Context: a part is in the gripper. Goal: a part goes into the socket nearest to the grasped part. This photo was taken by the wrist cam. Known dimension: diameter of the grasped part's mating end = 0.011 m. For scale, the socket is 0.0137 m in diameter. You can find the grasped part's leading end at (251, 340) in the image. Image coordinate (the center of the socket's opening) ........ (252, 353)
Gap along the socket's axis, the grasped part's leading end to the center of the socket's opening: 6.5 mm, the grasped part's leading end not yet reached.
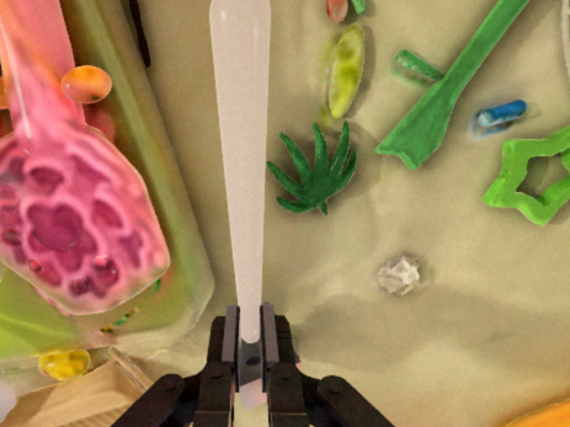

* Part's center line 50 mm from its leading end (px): (248, 257)
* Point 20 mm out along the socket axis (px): (248, 336)
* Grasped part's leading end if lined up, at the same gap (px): (251, 348)
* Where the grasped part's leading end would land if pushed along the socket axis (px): (252, 346)
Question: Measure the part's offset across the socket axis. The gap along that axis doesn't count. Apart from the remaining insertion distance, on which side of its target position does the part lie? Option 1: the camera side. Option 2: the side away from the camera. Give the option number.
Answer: 2
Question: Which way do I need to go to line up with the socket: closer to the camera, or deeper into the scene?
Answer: Closer to the camera.
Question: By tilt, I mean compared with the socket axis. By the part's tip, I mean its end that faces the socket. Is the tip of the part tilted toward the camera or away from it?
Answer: toward
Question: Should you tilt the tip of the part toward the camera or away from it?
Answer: away
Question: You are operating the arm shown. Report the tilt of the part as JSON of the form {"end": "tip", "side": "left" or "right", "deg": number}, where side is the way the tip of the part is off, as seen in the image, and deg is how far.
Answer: {"end": "tip", "side": "left", "deg": 9}
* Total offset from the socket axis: 4.3 mm
